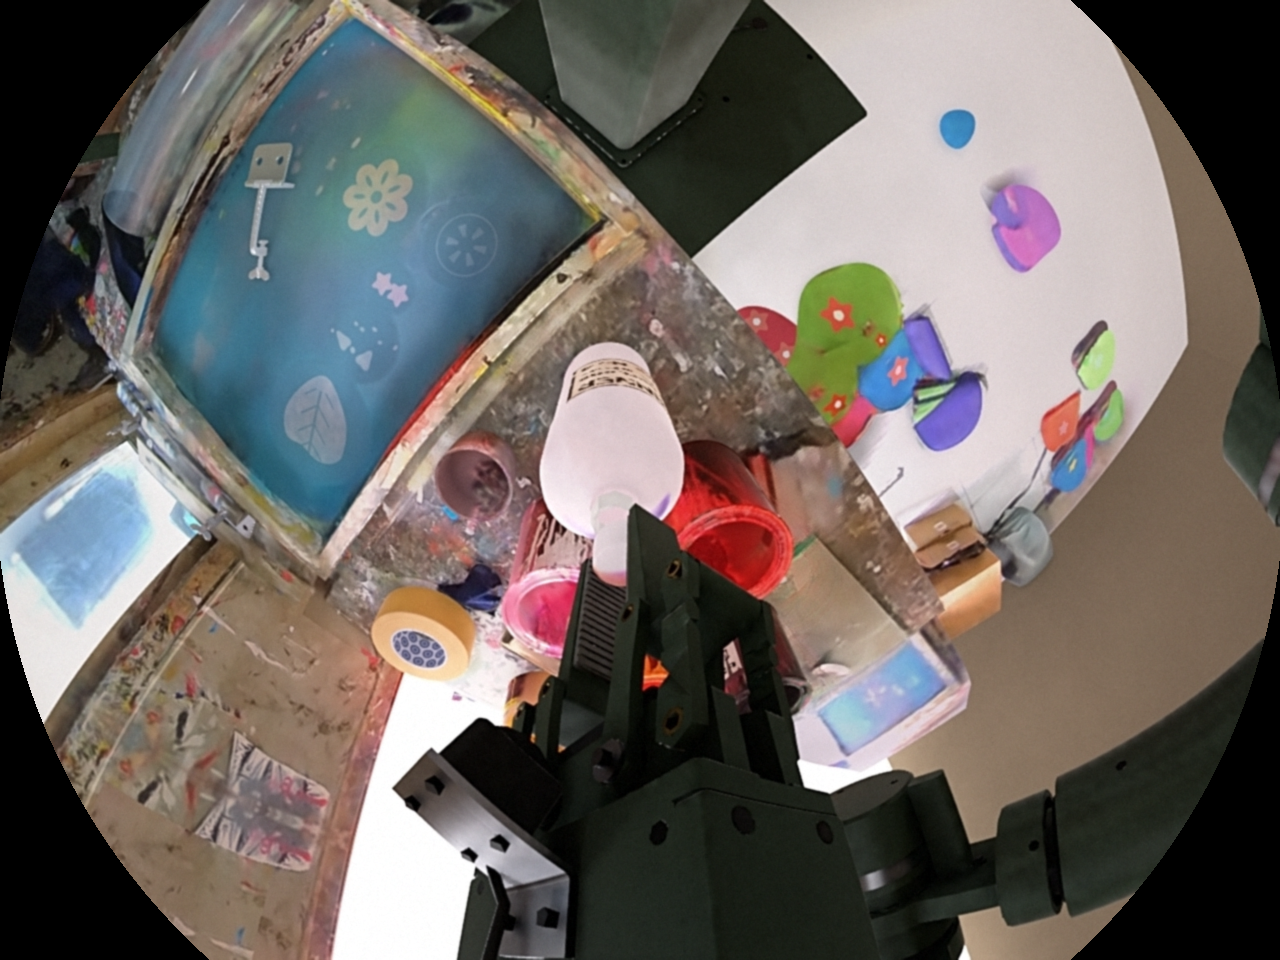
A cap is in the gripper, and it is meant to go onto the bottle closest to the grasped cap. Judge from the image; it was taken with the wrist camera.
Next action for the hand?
Move the cap 2.9 mm left and 7.7 mm towards the camera. Then push it straight on.
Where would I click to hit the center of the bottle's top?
[615, 524]
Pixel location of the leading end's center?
[623, 544]
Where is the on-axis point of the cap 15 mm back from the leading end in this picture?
[624, 563]
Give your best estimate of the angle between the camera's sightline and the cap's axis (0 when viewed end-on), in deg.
34 degrees
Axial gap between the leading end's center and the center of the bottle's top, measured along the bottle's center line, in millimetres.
5.6 mm
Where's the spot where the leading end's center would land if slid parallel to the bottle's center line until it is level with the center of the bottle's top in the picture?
[622, 537]
